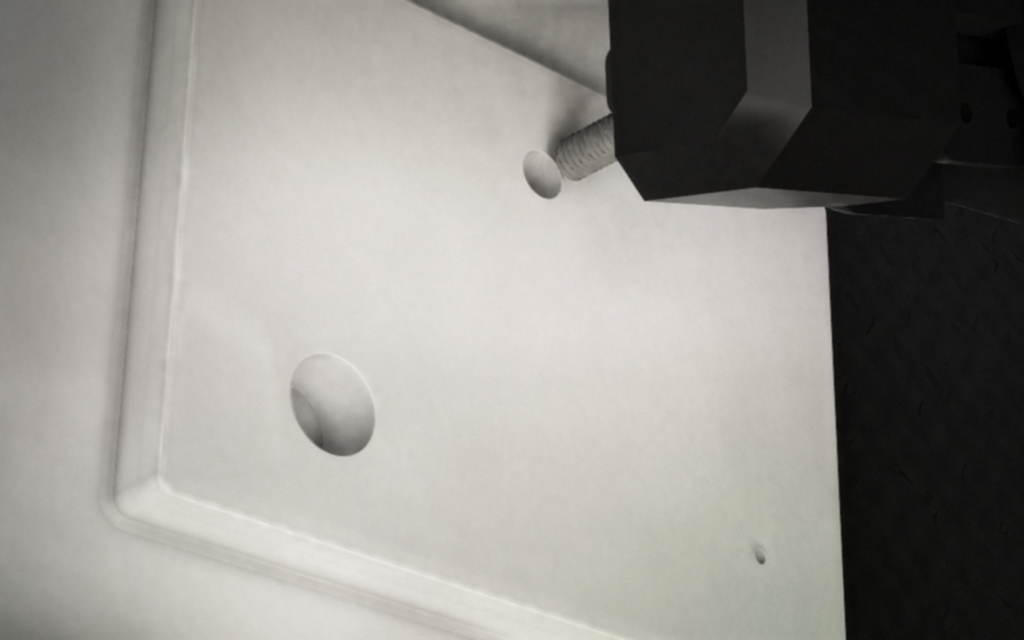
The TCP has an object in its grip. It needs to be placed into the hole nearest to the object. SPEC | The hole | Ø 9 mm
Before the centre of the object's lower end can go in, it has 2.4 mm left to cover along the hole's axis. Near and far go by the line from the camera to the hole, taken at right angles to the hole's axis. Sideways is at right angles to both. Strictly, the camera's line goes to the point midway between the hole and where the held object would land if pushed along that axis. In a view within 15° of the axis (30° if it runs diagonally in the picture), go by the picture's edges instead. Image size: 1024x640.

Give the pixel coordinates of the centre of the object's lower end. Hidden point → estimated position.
(569, 160)
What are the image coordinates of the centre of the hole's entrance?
(542, 174)
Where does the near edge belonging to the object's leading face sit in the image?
(557, 167)
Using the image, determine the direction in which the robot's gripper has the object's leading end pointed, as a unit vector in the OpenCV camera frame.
[-0.70, 0.33, 0.64]
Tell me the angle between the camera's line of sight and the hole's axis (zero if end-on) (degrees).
50
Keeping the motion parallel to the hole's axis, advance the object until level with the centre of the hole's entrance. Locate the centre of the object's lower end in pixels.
(560, 165)
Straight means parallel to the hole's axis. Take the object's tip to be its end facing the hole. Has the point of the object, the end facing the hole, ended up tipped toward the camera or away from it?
Toward the camera
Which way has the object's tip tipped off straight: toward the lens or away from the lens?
Toward the lens, by 3°.
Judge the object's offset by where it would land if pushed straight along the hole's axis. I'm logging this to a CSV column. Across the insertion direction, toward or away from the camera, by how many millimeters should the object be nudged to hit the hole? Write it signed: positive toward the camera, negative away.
5.4
